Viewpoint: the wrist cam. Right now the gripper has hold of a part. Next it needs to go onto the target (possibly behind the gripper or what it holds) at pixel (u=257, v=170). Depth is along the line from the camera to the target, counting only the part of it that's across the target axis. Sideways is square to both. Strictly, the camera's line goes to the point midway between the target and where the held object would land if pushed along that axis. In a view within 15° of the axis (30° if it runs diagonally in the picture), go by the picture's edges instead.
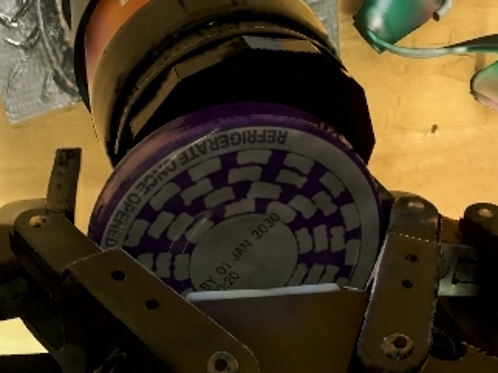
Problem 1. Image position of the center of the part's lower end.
(236, 243)
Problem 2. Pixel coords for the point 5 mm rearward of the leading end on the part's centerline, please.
(241, 255)
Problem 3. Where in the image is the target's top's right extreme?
(372, 114)
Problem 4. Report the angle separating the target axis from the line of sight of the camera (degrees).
39.4°
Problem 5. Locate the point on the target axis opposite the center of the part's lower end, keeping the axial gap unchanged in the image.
(270, 193)
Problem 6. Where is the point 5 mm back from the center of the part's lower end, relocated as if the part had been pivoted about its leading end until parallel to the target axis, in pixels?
(241, 258)
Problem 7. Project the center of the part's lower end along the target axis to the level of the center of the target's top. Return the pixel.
(226, 218)
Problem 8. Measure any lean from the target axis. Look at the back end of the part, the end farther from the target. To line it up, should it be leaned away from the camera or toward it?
Away
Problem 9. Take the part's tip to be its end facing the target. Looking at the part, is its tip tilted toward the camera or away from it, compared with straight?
away
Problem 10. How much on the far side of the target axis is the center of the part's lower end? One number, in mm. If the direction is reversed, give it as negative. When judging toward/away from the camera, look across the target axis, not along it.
+9.7
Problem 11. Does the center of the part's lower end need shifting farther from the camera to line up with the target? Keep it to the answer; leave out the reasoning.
no
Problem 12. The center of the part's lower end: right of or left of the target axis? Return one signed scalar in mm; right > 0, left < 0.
-11.1
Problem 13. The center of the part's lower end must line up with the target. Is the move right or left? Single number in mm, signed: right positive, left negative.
+11.1
